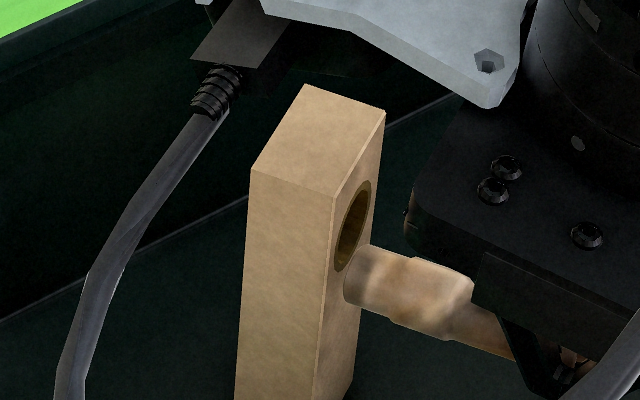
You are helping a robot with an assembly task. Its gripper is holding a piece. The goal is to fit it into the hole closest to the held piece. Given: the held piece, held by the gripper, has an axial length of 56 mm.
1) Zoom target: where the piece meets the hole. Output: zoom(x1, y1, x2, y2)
zoom(190, 80, 510, 400)
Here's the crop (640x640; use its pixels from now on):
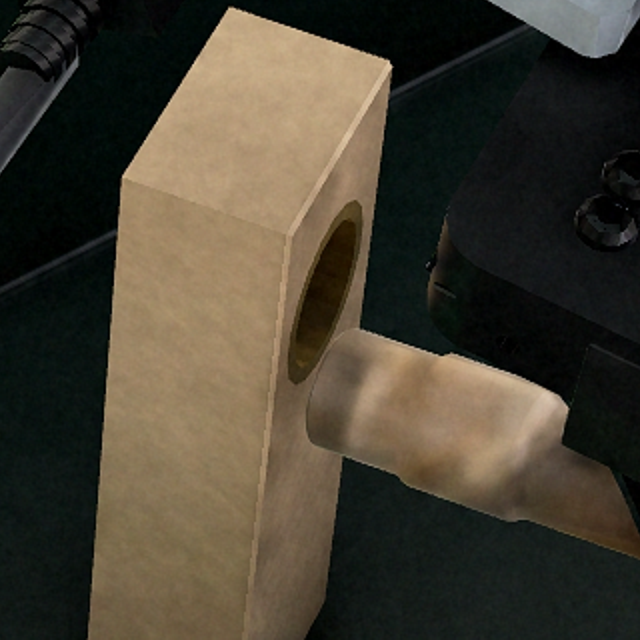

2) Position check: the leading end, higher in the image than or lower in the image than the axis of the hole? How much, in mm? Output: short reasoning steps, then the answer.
Leading end at (326, 384), hole at (325, 292)
Gap along the axis ≈ 5.4 mm
Pushed straight in, it lands at (282, 368)
Its miss has a component of 85.8 px toward the bottom of the picture
Scale that way ≈ 8.72 px/mm
Offset = 85.8 / 8.72 = 9.8 mm
=> 9.8 mm lower

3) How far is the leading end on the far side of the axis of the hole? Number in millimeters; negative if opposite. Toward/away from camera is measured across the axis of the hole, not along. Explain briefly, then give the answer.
Leading end at (326, 384), hole at (325, 292)
Gap along the axis ≈ 5.4 mm
Pushed straight in, it lands at (282, 368)
Its miss has a component of 15.4 px nearer to the camera
Scale that way ≈ 1.79 px/mm
Offset = 15.4 / 1.79 = 8.6 mm
=> -8.6

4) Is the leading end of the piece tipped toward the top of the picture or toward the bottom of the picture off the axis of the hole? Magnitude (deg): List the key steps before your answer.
Leading end at (326, 384)
30 mm back along its center line: (573, 471)
If it were straight, that would be at (573, 471)
The difference has a component of 0.5 px toward the top of the picture
At about 8.91 px/mm, that's 0.5 / 8.91 = 0.1 mm
Its rear end leans asin(0.1 / 30) = 0° that way
=> 0°
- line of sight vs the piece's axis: 78°
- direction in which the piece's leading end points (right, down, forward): [-0.92, -0.32, 0.24]
